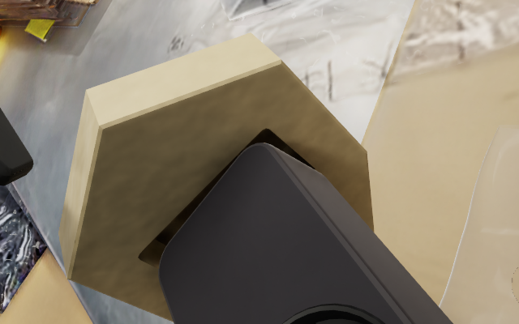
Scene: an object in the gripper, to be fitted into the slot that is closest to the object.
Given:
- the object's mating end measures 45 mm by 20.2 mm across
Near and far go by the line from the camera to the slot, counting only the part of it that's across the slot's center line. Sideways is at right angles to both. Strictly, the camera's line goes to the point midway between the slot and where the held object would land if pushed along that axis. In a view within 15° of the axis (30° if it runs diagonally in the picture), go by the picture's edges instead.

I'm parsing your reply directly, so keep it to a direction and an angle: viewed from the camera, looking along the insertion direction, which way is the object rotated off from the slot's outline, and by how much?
counterclockwise 8°

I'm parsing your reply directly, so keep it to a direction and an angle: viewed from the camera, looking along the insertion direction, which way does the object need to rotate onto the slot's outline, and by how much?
clockwise 8°

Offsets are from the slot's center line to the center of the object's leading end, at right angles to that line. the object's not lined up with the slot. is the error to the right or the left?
to the right
